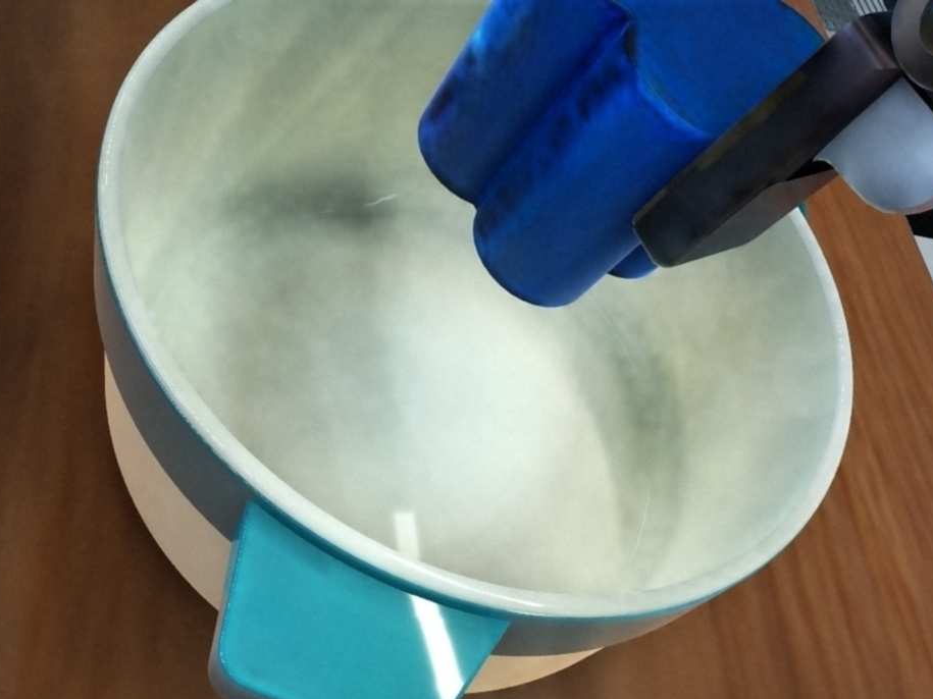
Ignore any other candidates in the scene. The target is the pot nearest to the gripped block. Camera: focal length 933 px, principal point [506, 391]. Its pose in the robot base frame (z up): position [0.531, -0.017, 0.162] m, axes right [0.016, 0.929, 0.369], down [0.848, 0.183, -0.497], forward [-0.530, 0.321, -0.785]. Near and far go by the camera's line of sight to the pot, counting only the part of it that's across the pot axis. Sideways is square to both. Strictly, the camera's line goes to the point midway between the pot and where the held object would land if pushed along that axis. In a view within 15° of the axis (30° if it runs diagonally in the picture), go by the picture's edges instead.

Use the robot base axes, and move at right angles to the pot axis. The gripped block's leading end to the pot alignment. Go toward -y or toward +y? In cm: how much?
0.12 cm -y

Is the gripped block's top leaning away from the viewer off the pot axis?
No

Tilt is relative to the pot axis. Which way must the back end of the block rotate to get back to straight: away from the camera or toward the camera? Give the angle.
Away from the camera, 3.1°

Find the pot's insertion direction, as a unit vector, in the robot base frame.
[0.00, 0.00, -1.00]

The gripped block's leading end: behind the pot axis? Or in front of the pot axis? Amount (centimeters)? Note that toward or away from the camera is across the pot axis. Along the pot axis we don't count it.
0.30 cm behind

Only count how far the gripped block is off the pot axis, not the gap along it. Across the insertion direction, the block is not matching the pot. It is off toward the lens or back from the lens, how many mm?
Back from the lens, 3.0 mm.

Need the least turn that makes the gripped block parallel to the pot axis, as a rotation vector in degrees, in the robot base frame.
[6, -6, 0]

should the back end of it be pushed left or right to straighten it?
left

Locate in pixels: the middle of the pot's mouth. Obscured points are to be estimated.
[524, 226]

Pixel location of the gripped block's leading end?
[546, 190]

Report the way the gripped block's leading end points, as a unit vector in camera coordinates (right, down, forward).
[-0.46, 0.38, 0.80]

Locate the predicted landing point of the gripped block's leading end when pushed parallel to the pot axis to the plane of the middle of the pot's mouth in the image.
[531, 215]
